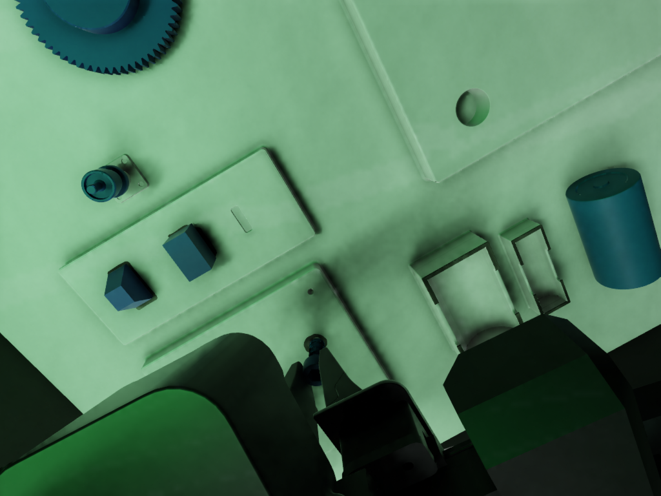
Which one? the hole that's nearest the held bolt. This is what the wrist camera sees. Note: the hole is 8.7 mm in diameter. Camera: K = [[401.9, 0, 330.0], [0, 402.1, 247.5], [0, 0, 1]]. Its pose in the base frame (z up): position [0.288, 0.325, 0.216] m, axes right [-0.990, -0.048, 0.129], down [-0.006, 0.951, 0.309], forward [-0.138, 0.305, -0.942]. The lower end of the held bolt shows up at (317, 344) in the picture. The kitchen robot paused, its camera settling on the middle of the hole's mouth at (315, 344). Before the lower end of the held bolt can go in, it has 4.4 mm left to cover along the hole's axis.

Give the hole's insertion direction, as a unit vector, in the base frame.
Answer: [0.00, 0.00, -1.00]

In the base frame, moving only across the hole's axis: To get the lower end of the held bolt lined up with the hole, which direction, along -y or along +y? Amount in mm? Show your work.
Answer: Move right ≈ -0.8 mm, along [-0.98, -0.19, 0.00]
Move to the far side ≈ 2.4 mm, along [-0.19, 0.98, 0.00]
y: -0.8 × -0.19 + 2.4 × 0.98 = 2.5 mm
Final answer: +y, 2.5 mm

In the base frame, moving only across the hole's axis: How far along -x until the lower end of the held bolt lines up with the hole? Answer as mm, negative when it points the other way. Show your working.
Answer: Move right ≈ -0.8 mm, along [-0.98, -0.19, 0.00]
Move to the far side ≈ 2.4 mm, along [-0.19, 0.98, 0.00]
x: -0.8 × -0.98 + 2.4 × -0.19 = 0.3 mm
Final answer: -0.3

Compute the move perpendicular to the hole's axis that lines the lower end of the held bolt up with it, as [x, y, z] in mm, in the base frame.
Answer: [0.4, 2.5, 0.0]

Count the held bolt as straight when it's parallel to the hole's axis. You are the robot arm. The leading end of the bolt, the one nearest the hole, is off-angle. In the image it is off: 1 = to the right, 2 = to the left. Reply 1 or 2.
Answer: 1

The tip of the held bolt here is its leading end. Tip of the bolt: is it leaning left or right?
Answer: Right.

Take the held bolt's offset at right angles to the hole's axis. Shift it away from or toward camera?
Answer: Away

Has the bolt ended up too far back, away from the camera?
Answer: No

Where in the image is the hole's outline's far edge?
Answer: (316, 350)

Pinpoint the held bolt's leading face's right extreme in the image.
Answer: (324, 343)

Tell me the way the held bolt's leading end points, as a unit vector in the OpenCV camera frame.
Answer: [-0.02, -0.31, 0.95]

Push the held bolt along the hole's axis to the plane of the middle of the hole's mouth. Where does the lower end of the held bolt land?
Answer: (316, 340)
